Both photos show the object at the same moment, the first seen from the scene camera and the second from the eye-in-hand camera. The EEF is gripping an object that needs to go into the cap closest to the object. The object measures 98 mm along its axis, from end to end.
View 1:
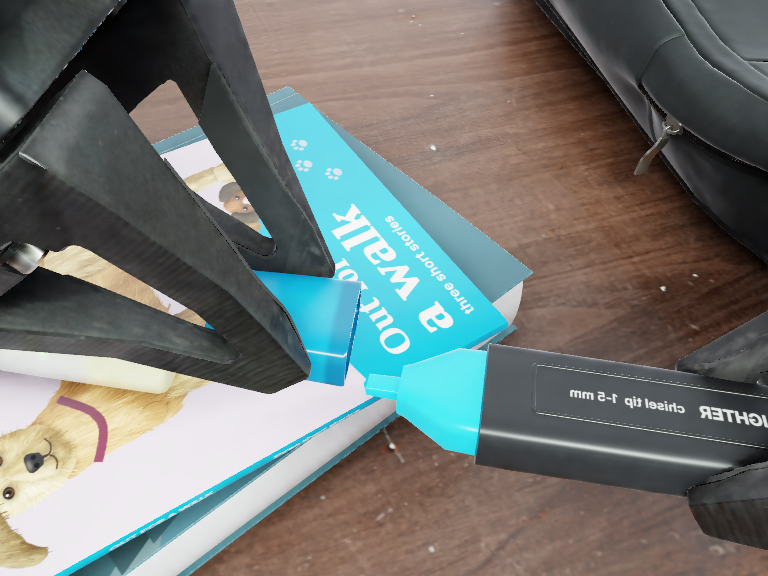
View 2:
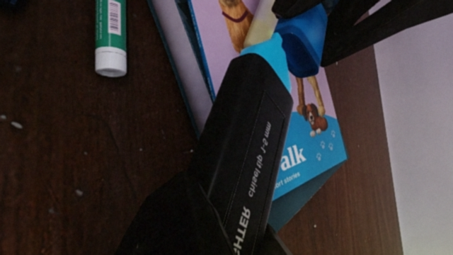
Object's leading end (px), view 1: [363, 383]
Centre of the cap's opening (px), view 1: [353, 332]
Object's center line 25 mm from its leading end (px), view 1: [479, 401]
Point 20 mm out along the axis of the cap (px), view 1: [437, 344]
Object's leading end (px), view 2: [277, 35]
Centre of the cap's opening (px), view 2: [295, 57]
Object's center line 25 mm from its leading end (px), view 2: [263, 84]
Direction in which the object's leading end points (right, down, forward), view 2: [0.29, -0.81, 0.51]
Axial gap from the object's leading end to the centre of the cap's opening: 5 mm
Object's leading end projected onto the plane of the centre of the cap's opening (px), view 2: [280, 27]
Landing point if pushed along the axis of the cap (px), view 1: [342, 380]

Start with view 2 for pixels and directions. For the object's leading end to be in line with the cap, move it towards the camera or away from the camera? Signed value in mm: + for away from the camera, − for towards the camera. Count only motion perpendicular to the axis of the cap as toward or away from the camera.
+14

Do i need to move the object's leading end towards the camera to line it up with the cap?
No

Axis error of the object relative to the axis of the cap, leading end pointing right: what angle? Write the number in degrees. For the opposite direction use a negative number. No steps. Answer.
-1

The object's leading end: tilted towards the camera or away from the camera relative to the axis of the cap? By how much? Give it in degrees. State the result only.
6 deg away

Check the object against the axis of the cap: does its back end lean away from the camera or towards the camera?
Towards

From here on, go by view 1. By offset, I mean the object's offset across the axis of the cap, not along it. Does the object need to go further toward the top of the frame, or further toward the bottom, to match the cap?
Further toward the top

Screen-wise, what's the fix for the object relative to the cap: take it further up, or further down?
Take it further up on the screen.
